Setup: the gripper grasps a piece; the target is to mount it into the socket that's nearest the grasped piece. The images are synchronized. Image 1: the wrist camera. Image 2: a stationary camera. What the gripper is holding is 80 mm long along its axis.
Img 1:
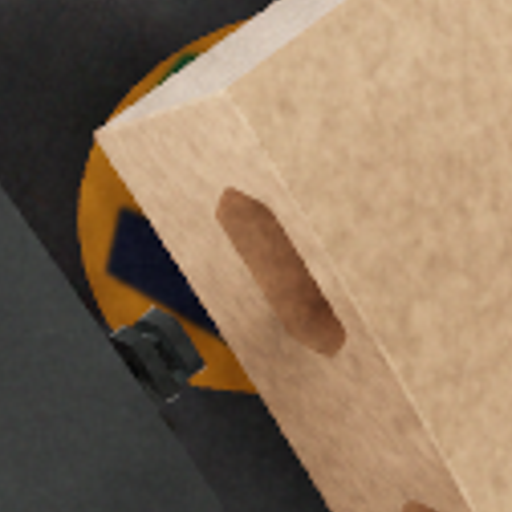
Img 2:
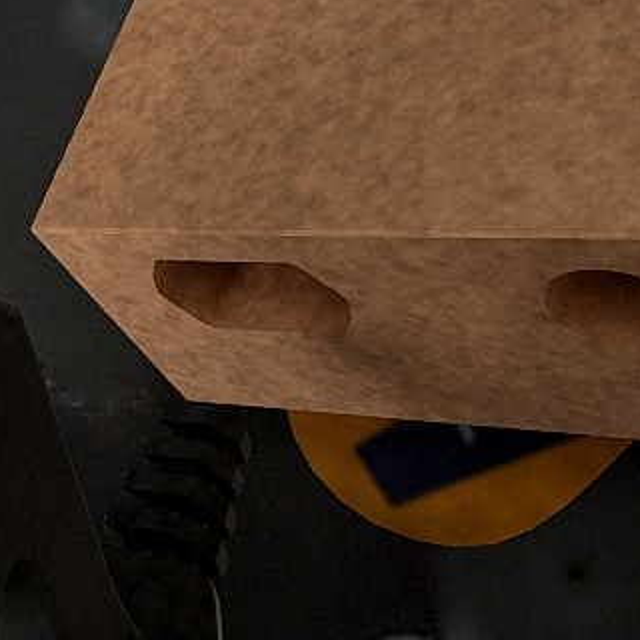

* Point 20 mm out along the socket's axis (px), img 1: (162, 368)
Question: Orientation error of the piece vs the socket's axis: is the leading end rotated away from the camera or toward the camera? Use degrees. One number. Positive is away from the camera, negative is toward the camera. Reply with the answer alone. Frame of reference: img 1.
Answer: +0.2
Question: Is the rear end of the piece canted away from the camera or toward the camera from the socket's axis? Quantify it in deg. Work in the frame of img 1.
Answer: Toward, 0.2 degrees
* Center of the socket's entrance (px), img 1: (280, 274)
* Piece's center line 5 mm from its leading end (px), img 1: (145, 364)
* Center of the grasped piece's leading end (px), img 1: (175, 340)
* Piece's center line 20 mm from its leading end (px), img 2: (149, 586)
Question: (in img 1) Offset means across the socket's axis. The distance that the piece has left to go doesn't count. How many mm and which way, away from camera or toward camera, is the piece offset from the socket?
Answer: 2.0 mm away from the camera.
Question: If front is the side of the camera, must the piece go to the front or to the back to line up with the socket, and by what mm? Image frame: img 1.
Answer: To the front, 2.0 mm.
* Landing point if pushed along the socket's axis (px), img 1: (266, 267)
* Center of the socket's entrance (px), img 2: (249, 297)
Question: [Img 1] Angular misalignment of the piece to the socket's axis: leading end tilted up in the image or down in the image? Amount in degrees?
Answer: Up, 0.6 degrees
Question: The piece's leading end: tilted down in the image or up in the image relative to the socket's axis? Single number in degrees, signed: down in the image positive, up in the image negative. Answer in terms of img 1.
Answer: -0.6
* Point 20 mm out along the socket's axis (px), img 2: (194, 448)
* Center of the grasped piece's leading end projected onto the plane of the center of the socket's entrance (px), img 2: (250, 307)
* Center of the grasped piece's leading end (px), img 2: (208, 424)
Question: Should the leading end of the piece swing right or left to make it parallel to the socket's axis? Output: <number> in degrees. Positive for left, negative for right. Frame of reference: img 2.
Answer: -0.2
